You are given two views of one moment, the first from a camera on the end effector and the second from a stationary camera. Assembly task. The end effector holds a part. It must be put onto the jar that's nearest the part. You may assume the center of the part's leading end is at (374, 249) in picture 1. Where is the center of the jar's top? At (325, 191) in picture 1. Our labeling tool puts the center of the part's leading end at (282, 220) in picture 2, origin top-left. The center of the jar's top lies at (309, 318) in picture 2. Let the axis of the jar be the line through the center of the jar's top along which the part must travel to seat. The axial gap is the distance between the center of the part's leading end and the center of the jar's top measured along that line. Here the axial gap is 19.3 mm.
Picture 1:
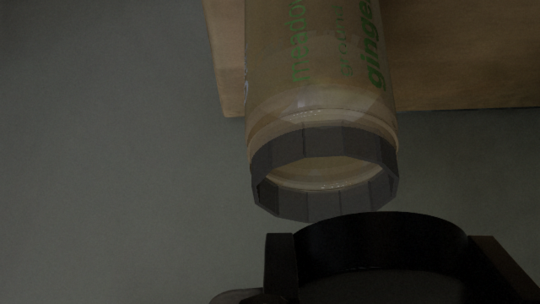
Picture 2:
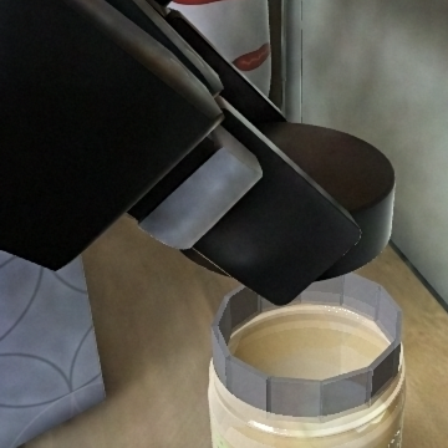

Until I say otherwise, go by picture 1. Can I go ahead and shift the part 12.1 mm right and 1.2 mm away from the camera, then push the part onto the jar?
Not yet. That move goes the wrong way. Shift the part 12.1 mm left and 1.2 mm away from the camera. Then slide it straight on.
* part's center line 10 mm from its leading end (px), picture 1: (377, 285)
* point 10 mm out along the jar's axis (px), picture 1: (327, 223)
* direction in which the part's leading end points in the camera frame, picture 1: [0.00, -0.86, 0.50]
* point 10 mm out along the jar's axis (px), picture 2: (310, 281)
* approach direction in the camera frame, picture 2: [-0.08, 0.88, 0.46]
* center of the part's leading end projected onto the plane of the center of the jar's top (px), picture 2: (283, 291)
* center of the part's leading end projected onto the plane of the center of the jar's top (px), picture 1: (367, 186)

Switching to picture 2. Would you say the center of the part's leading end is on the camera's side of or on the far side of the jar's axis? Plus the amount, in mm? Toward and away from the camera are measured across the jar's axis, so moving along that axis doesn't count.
10.4 mm to the far side

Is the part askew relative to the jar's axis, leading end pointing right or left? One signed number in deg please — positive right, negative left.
-1.7
